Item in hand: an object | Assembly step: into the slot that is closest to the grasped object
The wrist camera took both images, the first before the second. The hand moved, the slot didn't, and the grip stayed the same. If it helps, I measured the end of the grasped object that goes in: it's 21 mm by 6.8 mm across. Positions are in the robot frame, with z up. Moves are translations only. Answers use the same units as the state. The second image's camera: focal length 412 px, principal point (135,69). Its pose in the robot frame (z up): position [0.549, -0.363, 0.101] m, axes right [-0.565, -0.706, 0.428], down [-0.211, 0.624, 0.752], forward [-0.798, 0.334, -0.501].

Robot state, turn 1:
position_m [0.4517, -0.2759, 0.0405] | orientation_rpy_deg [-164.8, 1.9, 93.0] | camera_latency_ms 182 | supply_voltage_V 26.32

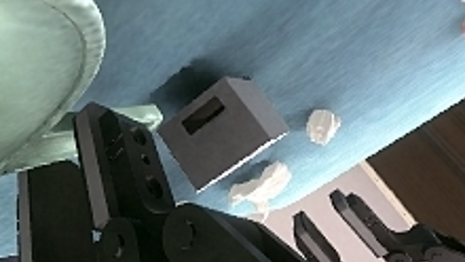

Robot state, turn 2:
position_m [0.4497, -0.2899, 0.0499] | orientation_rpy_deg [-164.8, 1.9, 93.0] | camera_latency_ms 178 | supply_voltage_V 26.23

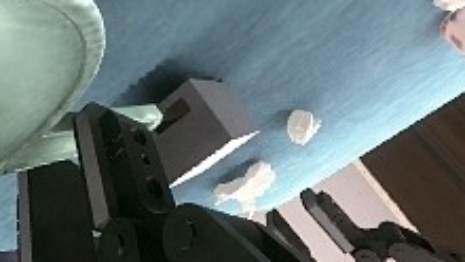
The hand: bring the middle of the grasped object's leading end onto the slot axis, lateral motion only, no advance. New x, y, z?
[0.4502, -0.2889, 0.0477]
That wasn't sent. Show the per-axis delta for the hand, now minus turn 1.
[-0.0020, -0.0140, 0.0094]
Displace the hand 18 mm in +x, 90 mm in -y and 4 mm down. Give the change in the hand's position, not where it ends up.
[0.0180, -0.0900, -0.0040]
